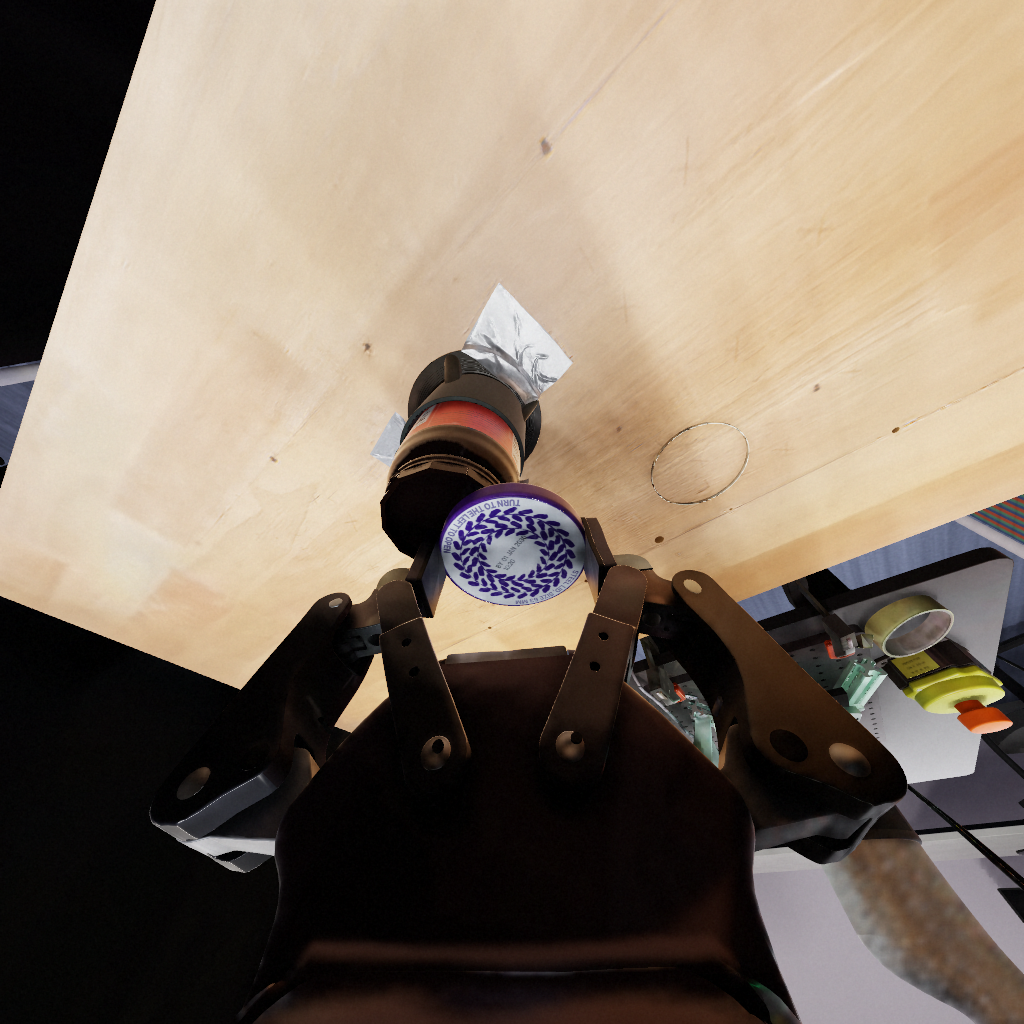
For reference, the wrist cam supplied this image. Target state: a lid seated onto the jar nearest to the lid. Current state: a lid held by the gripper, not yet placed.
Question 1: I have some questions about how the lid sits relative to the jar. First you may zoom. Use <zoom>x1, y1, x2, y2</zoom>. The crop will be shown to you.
<zoom>300, 240, 800, 740</zoom>
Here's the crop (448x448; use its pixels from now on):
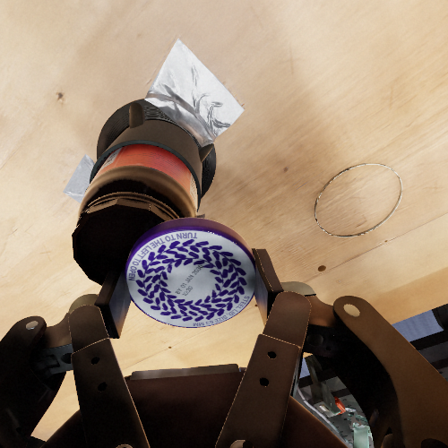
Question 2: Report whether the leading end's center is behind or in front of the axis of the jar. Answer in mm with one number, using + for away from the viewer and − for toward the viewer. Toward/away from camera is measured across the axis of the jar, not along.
0.8
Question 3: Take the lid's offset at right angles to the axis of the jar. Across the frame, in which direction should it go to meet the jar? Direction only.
left
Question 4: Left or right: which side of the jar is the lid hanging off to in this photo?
right
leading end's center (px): [191, 271]
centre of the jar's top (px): [129, 255]
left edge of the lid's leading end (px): [127, 262]
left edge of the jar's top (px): [71, 246]
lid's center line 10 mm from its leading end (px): [191, 285]
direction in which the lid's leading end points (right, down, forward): [0.01, -0.57, 0.82]
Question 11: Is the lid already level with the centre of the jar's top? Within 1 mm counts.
no
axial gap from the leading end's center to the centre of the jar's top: 4.9 mm
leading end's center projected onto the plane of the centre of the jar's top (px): [191, 265]
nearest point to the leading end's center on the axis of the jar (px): [127, 261]
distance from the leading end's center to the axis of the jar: 33.0 mm
